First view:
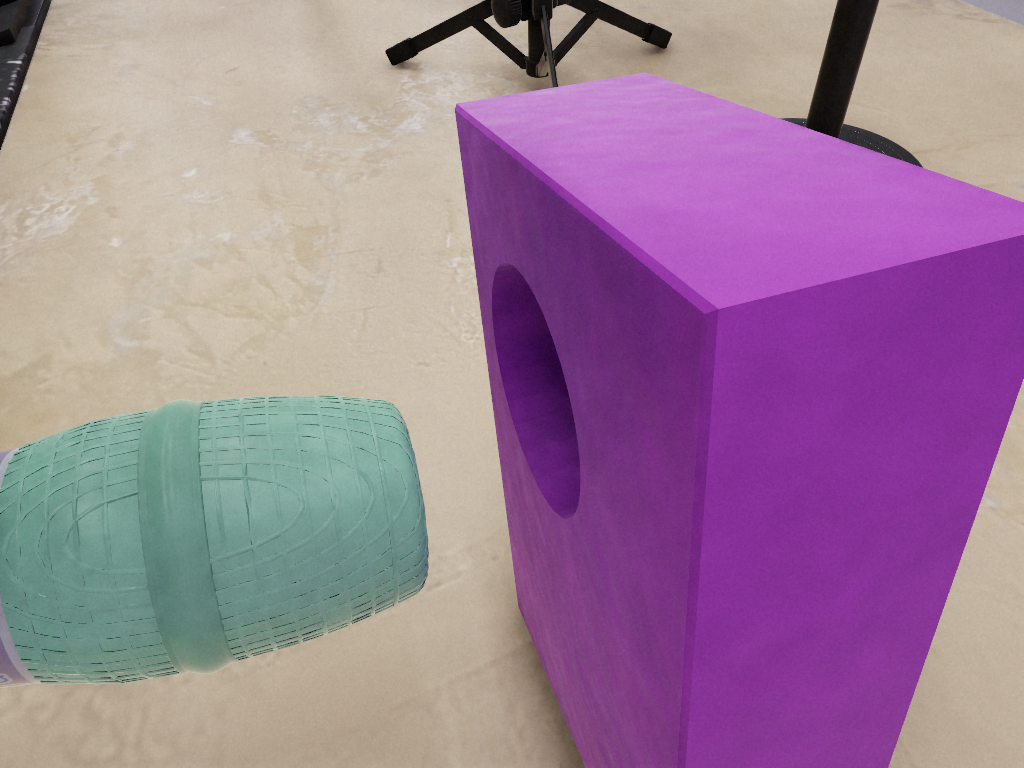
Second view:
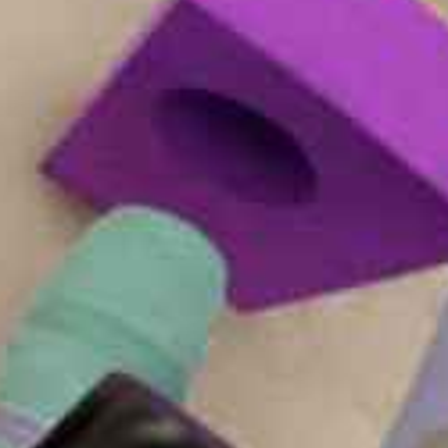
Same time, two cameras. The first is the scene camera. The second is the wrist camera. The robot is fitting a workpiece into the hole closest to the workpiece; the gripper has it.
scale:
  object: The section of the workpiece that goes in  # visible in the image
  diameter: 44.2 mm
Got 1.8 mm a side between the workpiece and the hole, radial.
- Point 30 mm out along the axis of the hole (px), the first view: [369, 432]
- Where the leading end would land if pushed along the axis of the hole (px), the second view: [212, 168]
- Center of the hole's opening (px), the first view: [530, 391]
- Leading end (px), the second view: [169, 242]
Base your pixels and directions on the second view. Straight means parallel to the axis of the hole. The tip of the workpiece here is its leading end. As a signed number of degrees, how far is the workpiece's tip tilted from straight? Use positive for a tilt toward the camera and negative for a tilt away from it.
-7°
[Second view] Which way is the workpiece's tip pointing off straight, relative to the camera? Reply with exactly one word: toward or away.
away
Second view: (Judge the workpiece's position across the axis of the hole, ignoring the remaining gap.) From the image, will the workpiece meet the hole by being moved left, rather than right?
No
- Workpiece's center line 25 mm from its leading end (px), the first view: [274, 518]
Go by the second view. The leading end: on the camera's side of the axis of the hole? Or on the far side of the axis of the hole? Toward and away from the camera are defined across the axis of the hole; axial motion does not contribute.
Far side
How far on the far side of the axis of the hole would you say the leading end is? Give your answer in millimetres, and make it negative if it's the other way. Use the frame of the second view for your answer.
+14.8
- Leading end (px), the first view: [414, 493]
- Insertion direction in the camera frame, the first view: [0.95, -0.24, 0.21]
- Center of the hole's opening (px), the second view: [231, 150]
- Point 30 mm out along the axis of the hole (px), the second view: [175, 245]
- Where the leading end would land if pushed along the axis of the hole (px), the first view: [539, 458]
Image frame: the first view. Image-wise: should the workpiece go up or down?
Up
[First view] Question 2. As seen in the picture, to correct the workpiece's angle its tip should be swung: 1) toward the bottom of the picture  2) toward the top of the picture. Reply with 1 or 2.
2
